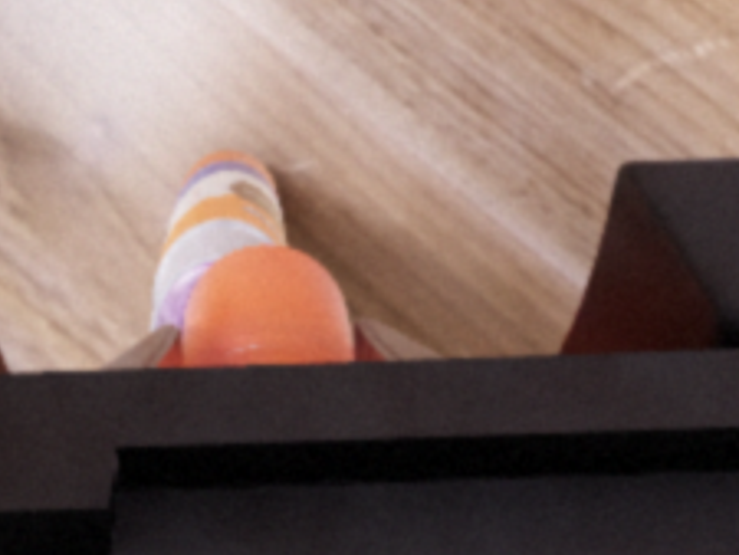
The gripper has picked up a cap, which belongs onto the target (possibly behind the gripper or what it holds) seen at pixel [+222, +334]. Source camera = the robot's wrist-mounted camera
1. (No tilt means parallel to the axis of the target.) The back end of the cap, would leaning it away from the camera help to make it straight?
No
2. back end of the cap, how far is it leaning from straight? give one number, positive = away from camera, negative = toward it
+13°
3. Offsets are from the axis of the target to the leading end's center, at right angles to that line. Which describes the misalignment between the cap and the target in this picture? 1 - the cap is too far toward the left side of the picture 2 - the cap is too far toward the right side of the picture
2
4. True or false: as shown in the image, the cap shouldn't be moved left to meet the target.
False
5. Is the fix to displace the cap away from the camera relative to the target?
Yes
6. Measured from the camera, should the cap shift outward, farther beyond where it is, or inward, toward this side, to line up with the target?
Outward
